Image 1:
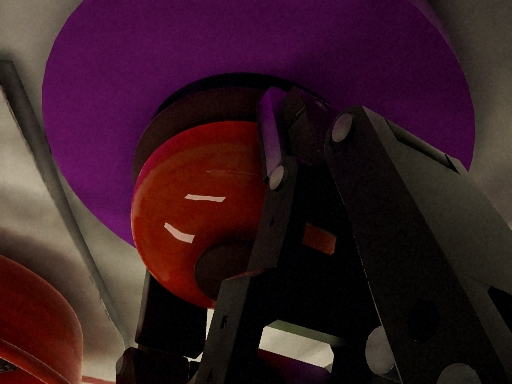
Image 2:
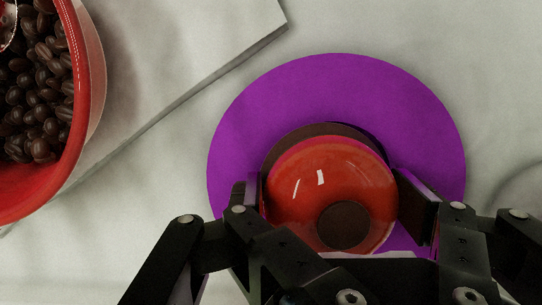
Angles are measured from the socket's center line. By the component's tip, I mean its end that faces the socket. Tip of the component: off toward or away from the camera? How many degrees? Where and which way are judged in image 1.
Away, 8°
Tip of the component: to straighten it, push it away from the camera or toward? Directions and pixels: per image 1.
Toward
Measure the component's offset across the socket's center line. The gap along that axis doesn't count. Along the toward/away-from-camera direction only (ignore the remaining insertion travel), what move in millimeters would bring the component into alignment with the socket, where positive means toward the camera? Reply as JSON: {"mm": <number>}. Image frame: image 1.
{"mm": 3.9}
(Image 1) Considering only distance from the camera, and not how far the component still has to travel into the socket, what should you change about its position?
Move it closer to the camera
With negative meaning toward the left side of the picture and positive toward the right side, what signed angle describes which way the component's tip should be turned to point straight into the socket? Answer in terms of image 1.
+4°
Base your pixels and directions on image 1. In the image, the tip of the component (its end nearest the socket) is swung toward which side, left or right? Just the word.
left
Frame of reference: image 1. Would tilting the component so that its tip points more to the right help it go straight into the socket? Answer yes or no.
yes
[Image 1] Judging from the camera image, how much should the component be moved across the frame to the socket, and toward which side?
3.0 mm toward the right
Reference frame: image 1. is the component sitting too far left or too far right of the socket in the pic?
too far left
